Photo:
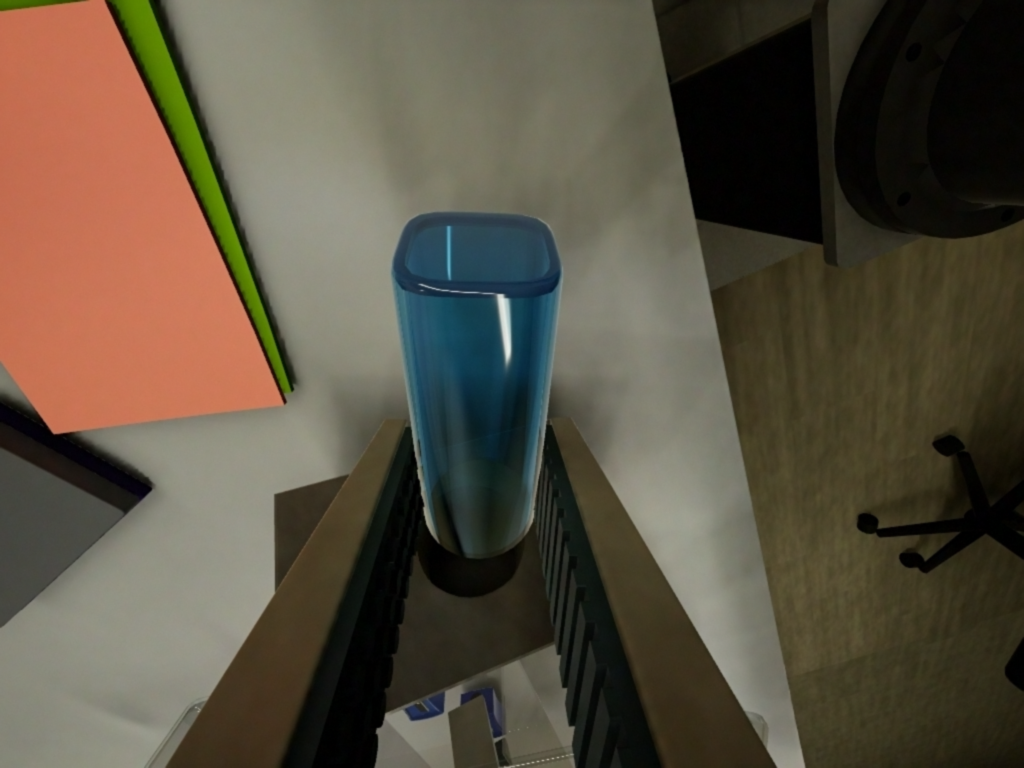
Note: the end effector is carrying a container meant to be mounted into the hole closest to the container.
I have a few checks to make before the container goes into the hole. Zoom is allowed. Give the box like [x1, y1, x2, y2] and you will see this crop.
[80, 168, 680, 768]
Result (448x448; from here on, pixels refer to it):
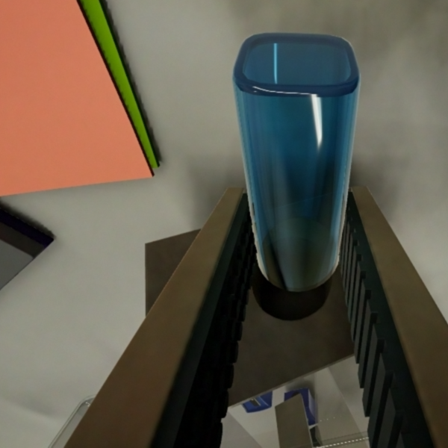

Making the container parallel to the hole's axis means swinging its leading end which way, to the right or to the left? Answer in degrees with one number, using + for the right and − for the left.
0

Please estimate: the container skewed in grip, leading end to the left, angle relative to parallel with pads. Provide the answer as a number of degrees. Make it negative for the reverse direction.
0

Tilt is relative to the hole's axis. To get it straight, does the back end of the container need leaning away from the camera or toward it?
Toward the camera

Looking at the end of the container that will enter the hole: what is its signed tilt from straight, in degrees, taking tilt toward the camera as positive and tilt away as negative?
9°

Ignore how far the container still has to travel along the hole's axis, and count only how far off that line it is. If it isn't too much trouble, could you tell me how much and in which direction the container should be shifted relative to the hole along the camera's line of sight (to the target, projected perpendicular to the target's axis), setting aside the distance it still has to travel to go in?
2.8 mm toward the camera

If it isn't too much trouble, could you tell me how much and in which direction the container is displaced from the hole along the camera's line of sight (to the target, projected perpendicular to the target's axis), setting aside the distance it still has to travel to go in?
2.8 mm away from the camera

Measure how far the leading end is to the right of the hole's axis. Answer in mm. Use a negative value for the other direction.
2.2

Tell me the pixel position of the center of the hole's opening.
(292, 275)

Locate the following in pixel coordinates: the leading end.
(298, 249)

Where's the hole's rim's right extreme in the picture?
(332, 273)

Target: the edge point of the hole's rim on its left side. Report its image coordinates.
(251, 277)

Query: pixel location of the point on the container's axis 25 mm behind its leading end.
(298, 200)

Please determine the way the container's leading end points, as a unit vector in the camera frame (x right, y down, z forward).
[-0.05, 0.71, 0.71]

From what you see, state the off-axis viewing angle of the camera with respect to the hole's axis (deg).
15°

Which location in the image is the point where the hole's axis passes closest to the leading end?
(291, 259)

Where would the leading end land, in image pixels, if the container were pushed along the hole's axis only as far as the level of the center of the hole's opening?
(298, 267)

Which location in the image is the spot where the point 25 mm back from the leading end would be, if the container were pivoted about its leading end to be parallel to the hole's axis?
(299, 214)
